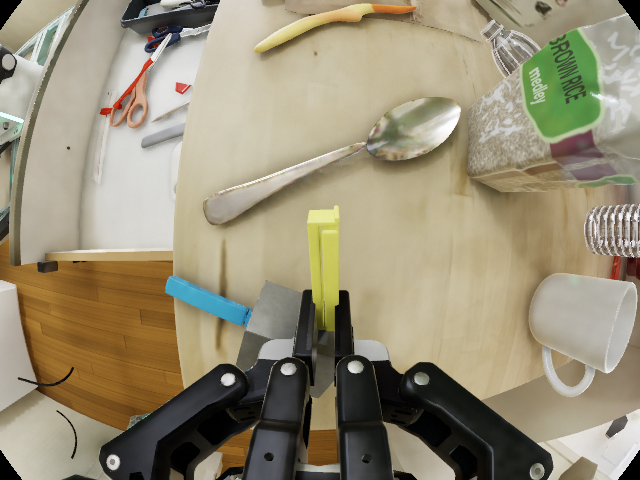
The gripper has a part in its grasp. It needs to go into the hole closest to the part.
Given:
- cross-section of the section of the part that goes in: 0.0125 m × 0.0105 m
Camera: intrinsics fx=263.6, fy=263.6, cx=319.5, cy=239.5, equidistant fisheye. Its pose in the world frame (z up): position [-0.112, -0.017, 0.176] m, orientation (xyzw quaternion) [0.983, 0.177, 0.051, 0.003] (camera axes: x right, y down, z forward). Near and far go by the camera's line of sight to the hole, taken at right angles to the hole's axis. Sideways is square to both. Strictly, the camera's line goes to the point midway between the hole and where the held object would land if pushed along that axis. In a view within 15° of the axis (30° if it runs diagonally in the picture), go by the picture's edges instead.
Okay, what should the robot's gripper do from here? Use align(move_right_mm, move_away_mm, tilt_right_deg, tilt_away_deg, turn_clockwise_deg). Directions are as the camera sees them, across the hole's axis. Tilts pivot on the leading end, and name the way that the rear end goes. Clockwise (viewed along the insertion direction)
align(-2.1, 1.0, 21, 9, 3)

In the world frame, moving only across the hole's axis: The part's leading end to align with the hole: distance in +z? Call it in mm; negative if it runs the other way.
-1

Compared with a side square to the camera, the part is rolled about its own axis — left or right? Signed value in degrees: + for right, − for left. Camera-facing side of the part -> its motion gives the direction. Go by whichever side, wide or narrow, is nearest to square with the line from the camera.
-2

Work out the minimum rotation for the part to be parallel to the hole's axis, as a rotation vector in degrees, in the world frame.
[-2, 11, -20]

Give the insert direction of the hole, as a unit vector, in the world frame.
[0.00, -0.88, -0.47]
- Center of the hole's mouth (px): (316, 332)
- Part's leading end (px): (326, 323)
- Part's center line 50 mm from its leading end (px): (323, 226)
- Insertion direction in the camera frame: [-0.35, 0.81, 0.46]
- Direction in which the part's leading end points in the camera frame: [0.04, 0.87, 0.50]
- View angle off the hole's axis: 44°
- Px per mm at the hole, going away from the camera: 1.4
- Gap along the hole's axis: 9 mm
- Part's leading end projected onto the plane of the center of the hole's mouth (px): (319, 335)
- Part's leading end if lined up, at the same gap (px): (323, 320)
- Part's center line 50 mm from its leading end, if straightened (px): (377, 234)
